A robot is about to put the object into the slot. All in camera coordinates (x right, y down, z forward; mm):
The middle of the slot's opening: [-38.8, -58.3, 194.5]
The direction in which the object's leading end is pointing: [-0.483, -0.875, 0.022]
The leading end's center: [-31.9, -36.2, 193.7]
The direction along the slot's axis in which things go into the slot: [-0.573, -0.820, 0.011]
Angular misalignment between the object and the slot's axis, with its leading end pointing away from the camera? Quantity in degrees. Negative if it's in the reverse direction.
1
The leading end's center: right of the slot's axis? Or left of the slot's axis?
left
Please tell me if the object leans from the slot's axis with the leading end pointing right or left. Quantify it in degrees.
right, 6 degrees
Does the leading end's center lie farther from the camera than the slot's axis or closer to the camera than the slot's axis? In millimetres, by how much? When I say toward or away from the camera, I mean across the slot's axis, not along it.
closer, 0.5 mm
